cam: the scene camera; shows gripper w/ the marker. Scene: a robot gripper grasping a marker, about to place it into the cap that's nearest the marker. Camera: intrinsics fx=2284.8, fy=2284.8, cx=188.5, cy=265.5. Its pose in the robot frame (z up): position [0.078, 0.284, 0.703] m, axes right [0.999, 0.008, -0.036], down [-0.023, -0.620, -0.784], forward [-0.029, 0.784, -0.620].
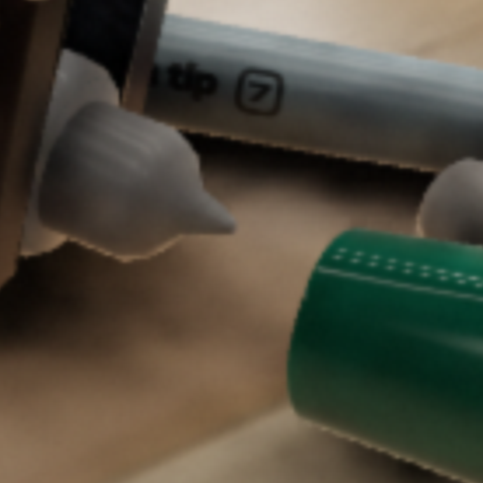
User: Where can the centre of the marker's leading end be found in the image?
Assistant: [235, 228]
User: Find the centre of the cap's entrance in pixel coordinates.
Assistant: [327, 322]
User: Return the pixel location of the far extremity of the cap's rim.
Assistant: [353, 329]
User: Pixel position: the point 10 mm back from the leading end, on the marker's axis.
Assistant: [130, 184]
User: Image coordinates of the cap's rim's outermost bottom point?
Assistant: [302, 409]
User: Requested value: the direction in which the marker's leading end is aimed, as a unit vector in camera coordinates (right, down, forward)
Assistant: [0.87, 0.38, -0.31]
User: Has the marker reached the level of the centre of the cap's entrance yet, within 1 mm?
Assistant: no
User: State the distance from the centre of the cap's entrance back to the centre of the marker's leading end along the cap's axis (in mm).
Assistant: 11.8
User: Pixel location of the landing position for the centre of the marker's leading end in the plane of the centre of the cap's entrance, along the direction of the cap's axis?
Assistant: [367, 265]
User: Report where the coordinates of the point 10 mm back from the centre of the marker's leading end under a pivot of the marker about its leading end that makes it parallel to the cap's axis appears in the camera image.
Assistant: [128, 198]
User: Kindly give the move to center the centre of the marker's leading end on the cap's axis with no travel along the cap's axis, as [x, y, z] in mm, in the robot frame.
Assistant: [-3.5, -7.0, 0.0]
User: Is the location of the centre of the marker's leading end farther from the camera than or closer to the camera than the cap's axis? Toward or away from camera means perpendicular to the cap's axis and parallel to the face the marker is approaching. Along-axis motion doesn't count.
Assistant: farther
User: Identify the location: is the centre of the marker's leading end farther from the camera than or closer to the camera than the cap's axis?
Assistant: farther
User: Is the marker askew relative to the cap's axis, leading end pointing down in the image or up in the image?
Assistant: down
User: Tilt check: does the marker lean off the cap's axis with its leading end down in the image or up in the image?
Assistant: down
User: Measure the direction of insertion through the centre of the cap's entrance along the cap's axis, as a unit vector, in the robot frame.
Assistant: [0.90, -0.44, 0.00]
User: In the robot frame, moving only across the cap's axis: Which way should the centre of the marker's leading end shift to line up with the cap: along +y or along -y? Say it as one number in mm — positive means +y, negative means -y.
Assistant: -7.0
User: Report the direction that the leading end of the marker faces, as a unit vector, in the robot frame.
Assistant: [0.87, -0.47, -0.14]
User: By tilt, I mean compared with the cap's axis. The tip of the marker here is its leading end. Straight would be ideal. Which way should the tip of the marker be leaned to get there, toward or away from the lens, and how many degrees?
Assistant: Toward the lens, 3°
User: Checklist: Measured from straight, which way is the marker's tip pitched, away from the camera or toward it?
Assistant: The tip is pitched 3° away from the camera.
